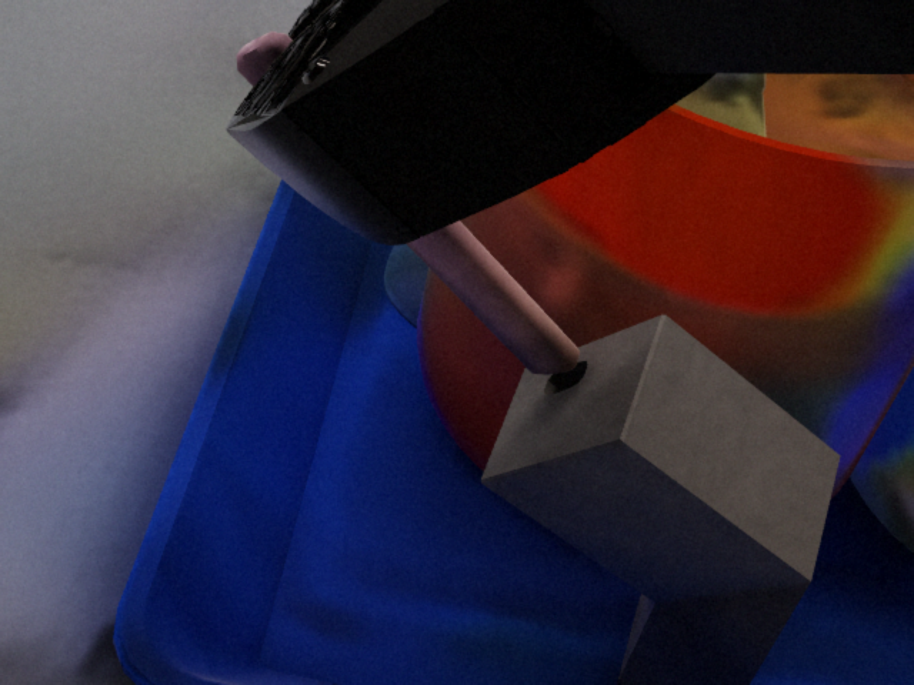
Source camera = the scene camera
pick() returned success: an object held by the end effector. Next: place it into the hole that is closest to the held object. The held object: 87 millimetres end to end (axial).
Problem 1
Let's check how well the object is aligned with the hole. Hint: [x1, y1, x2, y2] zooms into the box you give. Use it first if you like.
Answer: [330, 170, 620, 460]
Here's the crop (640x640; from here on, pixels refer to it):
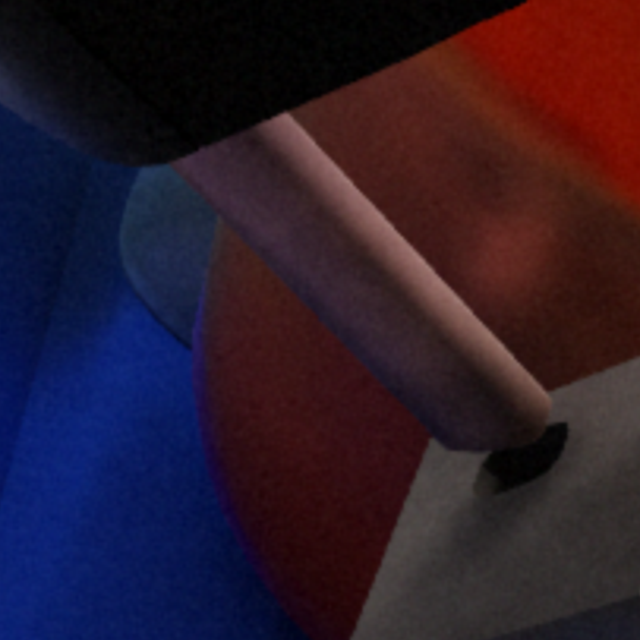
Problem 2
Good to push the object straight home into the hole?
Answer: Not yet. Tilt the object's rear end 8° toward the bottom of the picture and 9° away from the viewer, pivoting on its leading end. Move the object 1.2 mm toward the bottom of the picture and 1.1 mm away from the viewer. Then guide it straight in.
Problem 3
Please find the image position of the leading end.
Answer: (507, 433)
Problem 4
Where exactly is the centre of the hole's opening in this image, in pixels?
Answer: (519, 460)
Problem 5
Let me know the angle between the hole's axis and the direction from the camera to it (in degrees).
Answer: 64°
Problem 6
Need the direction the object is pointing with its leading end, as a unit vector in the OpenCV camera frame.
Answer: [0.61, 0.61, 0.50]
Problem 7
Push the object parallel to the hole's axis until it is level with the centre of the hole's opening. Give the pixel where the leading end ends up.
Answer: (532, 452)
